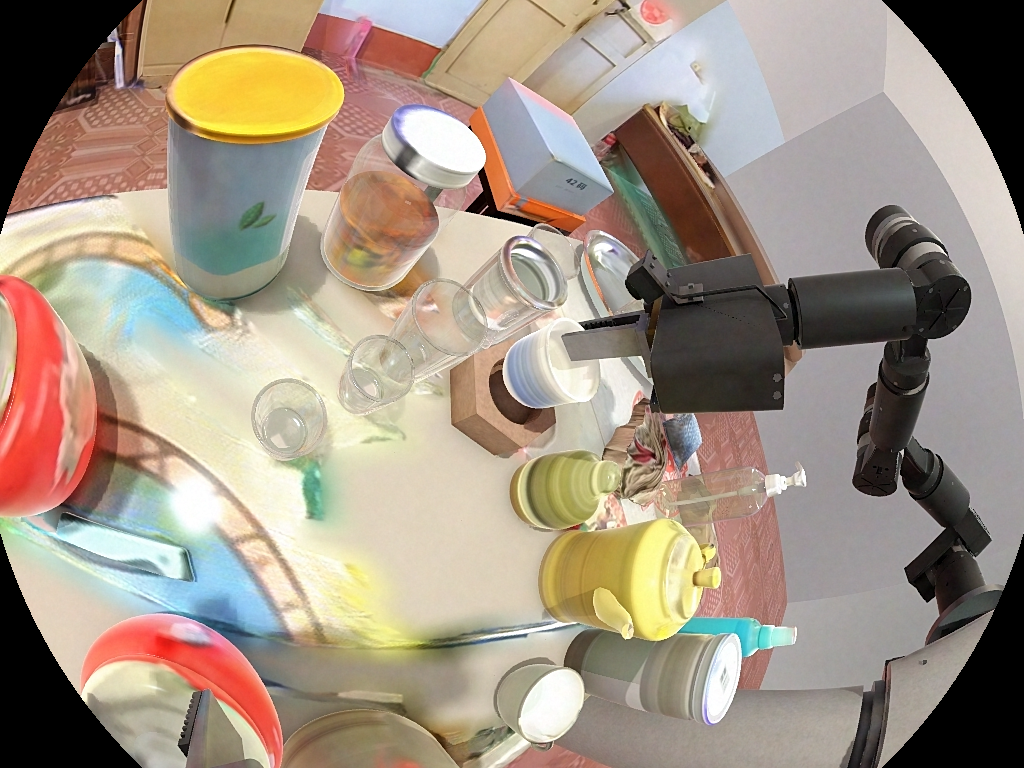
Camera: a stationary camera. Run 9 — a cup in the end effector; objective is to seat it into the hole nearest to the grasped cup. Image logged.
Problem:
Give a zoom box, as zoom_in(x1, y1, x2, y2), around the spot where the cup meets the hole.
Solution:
zoom_in(420, 280, 610, 470)
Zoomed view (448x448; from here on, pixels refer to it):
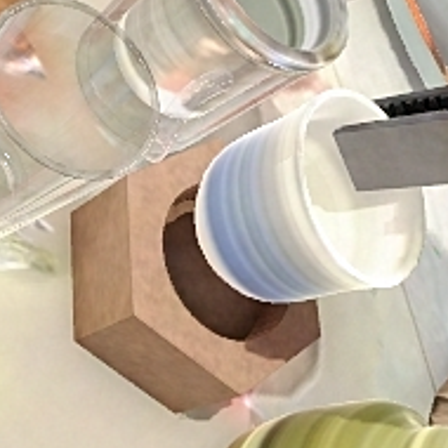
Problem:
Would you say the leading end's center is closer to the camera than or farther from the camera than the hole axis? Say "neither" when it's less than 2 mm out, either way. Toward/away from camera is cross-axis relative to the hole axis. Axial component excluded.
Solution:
closer
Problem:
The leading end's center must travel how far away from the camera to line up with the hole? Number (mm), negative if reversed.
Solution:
10.1
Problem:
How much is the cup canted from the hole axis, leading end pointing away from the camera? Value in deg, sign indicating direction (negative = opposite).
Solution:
-1
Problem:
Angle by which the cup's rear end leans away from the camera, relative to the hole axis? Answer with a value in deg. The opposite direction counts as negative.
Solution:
1
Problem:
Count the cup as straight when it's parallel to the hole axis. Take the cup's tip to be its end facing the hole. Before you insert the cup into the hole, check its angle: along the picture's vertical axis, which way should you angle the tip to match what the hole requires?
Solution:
Down
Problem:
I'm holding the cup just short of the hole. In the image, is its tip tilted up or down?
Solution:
Up
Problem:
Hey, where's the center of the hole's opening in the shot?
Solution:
[230, 259]
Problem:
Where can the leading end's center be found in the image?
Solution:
[237, 230]
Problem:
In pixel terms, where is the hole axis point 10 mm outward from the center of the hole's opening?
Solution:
[248, 251]
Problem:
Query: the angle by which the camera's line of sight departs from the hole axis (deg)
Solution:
44
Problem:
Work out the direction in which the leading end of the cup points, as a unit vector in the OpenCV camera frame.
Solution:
[-0.67, 0.23, 0.70]
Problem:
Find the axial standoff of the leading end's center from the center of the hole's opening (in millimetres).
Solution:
19.7
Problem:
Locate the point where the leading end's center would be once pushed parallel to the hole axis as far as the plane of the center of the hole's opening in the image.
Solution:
[203, 247]
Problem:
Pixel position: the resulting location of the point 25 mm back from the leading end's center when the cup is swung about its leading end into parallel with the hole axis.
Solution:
[286, 205]
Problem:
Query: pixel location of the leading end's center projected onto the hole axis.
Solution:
[266, 243]
